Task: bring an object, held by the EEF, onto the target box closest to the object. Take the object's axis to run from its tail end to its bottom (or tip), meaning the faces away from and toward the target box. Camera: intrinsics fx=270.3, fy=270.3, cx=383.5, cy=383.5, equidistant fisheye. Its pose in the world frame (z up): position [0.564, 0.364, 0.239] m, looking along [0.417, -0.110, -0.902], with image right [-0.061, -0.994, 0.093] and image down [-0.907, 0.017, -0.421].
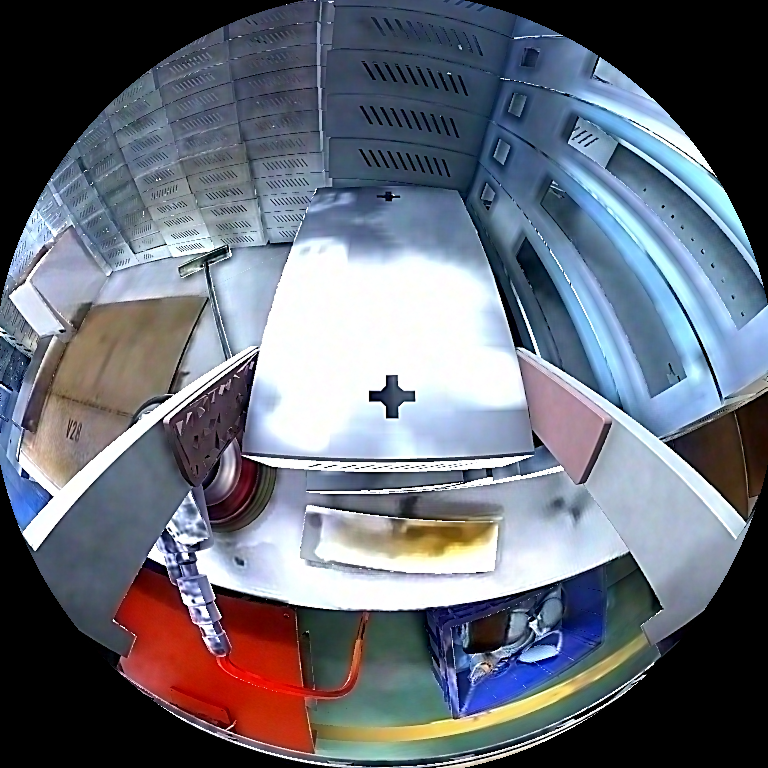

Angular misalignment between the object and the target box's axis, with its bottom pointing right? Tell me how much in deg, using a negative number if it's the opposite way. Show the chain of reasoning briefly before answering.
Bottom at (387, 301)
20 mm back along its center line: (387, 272)
If it were straight, that would be at (391, 272)
The difference has a component of 4.0 px left
At about 2.24 px/mm, that's 4.0 / 2.24 = 1.8 mm
Its tail end leans asin(1.8 / 20) = 5° that way, so its bottom points right
Final answer: +5
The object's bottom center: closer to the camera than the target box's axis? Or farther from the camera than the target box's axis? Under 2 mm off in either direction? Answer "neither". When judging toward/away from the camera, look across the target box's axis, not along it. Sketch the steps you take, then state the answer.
Bottom at (387, 301), target box at (379, 361)
Gap along the axis ≈ 52.9 mm
Pushed straight on, it lands at (379, 355)
Its miss has a component of 5.9 px farther from the camera
Scale that way ≈ 1.29 px/mm
Offset = 5.9 / 1.29 = 4.6 mm
Final answer: Farther
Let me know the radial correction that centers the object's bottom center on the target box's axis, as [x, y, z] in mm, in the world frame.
[-4.6, 0.1, 0.0]
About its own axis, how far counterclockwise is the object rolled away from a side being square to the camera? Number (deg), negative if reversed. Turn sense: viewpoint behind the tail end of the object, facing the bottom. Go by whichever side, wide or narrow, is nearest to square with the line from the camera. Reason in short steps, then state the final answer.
Across its bottom, its midline runs from (298, 303) to (475, 304)
Square to the camera, that would run from (299, 302) to (475, 305)
So it's rolled about 1° counterclockwise
Final answer: +1
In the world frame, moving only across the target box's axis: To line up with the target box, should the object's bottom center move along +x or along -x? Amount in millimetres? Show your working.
Move right ≈ 0.7 mm, along [-0.18, -0.98, 0.00]
Move farther from the camera ≈ -4.6 mm, along [0.98, -0.18, 0.00]
x: 0.7 × -0.18 + -4.6 × 0.98 = -4.6 mm
Final answer: 4.6 mm -x
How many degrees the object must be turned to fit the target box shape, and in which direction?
4° counterclockwise
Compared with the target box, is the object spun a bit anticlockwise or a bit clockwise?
clockwise
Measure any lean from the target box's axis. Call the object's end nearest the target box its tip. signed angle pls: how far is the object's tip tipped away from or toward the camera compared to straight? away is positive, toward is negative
+2°
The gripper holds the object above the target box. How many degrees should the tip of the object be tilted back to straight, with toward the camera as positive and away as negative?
+2°
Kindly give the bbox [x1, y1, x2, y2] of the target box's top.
[304, 276, 464, 491]
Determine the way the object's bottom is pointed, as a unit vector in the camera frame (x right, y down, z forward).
[0.00, 0.41, 0.91]
